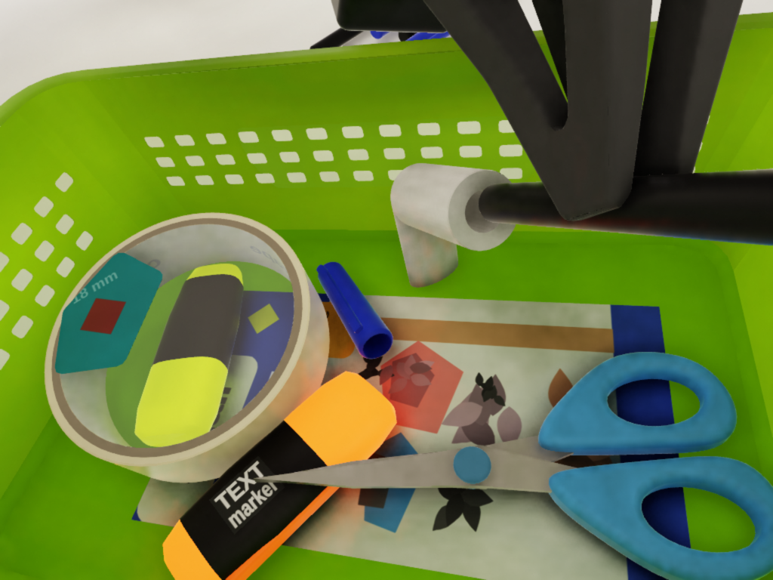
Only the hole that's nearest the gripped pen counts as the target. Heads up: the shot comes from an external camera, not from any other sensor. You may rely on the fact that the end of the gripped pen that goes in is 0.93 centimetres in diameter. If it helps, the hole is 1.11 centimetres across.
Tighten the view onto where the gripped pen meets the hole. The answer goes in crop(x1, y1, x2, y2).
crop(420, 110, 570, 260)
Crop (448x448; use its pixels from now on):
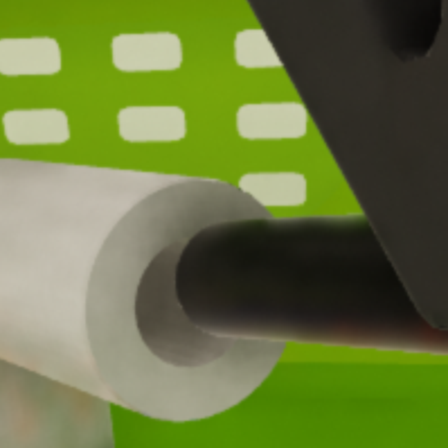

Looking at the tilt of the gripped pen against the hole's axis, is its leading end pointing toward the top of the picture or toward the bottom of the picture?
Down

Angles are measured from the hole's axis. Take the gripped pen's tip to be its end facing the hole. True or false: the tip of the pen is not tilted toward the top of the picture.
True

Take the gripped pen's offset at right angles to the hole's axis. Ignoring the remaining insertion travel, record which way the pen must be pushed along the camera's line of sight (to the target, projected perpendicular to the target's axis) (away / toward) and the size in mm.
Away, 1 mm

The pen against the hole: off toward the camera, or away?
toward the camera

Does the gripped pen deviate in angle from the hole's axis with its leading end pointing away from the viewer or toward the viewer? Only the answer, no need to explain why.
Away

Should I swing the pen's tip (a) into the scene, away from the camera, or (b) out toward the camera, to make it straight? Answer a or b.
b

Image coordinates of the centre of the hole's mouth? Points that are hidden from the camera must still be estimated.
(193, 302)

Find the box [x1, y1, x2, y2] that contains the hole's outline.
[134, 236, 251, 367]

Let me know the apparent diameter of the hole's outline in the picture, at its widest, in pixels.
133 px

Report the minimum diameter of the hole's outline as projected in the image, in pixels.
114 px

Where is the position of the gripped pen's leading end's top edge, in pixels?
(234, 222)

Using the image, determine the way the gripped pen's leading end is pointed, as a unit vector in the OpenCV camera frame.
[-0.29, -0.15, 0.94]

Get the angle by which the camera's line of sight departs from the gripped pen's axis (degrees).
28 degrees

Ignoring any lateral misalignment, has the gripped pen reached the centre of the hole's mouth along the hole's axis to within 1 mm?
No

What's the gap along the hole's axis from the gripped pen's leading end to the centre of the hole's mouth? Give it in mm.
5 mm

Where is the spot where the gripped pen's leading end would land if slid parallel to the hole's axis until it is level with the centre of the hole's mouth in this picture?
(193, 272)
